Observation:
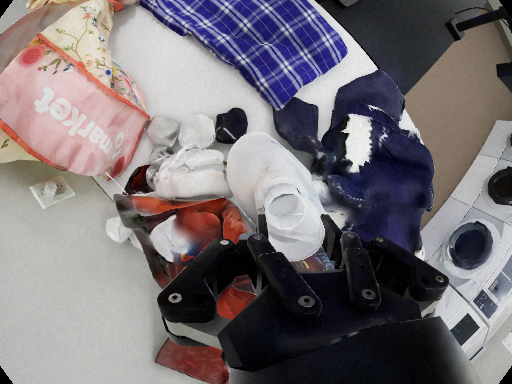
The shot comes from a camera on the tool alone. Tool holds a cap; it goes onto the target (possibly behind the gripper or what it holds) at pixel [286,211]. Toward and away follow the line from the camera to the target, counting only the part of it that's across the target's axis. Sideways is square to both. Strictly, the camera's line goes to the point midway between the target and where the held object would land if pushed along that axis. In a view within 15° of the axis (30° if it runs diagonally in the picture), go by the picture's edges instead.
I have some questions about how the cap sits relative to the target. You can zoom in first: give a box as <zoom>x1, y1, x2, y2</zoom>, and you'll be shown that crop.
<zoom>250, 150, 360, 260</zoom>
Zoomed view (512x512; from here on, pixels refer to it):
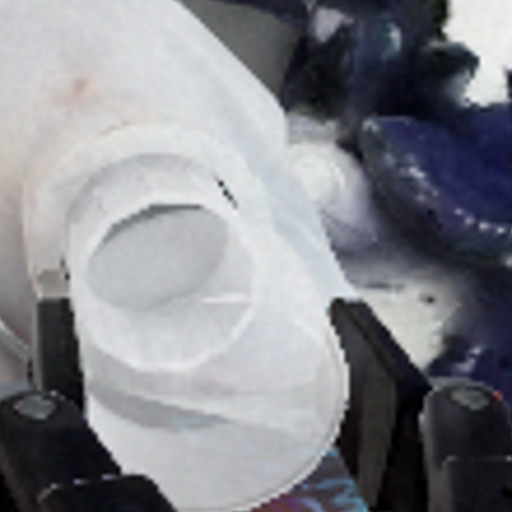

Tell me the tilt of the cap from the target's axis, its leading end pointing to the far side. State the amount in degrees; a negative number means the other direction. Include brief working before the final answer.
If it were straight, the cap would be seen about 26° from end-on
It's seen about 32° from end-on
Its back end leans 32 - 26 = 6° to the far side, so its leading end points to the near side
So: -6

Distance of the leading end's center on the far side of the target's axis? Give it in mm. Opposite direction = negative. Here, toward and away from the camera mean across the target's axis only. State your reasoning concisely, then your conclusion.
Leading end at [191, 329], target at [170, 284]
Gap along the axis ≈ 30.4 mm
Pushed straight on, it lands at [164, 269]
Its miss has a component of 16.1 px to the near side
Scale that way ≈ 4.5 px/mm
Offset = 16.1 / 4.5 = 3.6 mm
So: -3.6
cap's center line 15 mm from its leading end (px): [204, 376]
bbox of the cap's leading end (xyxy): [61, 209, 316, 434]
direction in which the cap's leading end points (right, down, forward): [0.00, -0.39, 0.92]
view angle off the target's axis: 23°
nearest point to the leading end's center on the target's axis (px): [197, 346]
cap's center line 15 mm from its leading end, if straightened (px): [207, 366]
